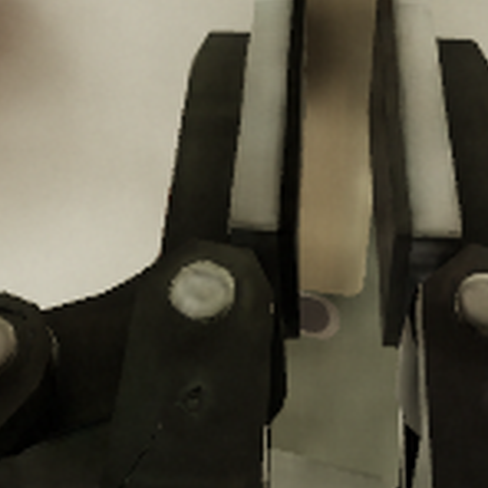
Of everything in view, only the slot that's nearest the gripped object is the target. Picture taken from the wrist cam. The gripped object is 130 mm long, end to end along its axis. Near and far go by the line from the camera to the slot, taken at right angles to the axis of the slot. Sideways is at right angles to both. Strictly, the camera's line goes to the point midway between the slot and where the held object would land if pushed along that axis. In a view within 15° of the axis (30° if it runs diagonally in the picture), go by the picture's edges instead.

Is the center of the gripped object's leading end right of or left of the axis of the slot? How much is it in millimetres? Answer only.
3.2 mm right
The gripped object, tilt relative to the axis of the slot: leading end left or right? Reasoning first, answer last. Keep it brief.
Leading end at (321, 282)
50 mm back along its center line: (333, 83)
If it were straight, that would be at (419, 97)
The difference has a component of 82.3 px left
At about 7.51 px/mm, that's 82.3 / 7.51 = 11.0 mm
Its back end leans asin(11.0 / 50) = 13° that way, so its leading end points right
So: right
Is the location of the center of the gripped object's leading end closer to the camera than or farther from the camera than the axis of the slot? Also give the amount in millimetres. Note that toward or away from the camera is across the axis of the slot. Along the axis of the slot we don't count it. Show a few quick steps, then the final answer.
Leading end at (321, 282), slot at (286, 308)
Gap along the axis ≈ 2.0 mm
Pushed straight in, it lands at (318, 288)
Its miss has a component of 33.1 px farther from the camera
Scale that way ≈ 5.38 px/mm
Offset = 33.1 / 5.38 = 6.2 mm
So: 6.2 mm farther
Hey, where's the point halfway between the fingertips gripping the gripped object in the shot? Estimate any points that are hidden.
(337, 35)
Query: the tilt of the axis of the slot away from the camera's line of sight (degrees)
31
